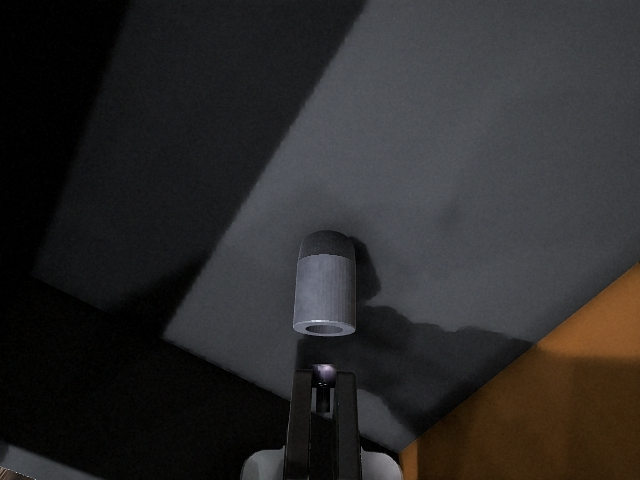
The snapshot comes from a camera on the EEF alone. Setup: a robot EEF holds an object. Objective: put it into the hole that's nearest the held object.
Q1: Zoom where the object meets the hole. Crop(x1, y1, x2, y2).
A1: crop(240, 290, 370, 420)
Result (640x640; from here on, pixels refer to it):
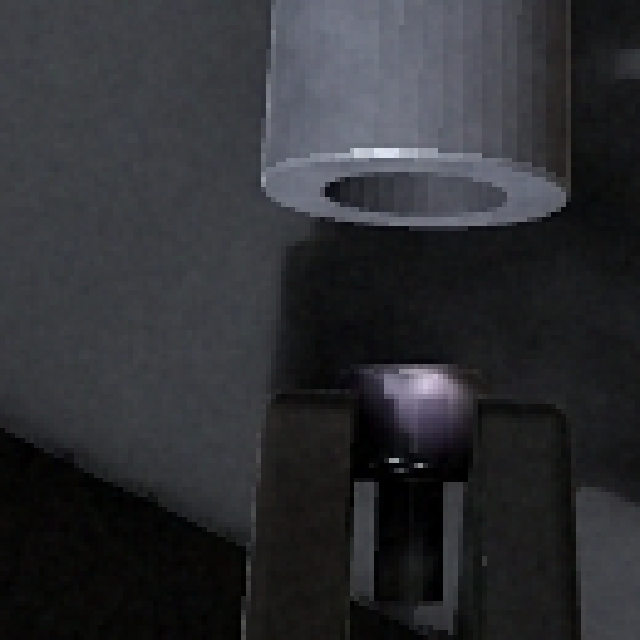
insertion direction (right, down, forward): [0.04, -0.90, 0.43]
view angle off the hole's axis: 77 degrees
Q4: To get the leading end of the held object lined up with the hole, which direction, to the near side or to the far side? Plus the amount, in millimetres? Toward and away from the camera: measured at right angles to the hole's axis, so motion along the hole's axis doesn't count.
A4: near side, 2.4 mm
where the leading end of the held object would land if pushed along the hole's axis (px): (418, 202)
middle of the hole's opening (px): (415, 195)
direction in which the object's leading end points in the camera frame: [0.02, -0.93, 0.36]
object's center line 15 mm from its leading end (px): (408, 586)
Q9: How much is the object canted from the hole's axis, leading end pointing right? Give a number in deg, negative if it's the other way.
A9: -1
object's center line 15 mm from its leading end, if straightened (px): (405, 585)
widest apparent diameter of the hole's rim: 187 px
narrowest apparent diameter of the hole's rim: 42 px
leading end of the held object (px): (412, 368)
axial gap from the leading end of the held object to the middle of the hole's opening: 12.4 mm
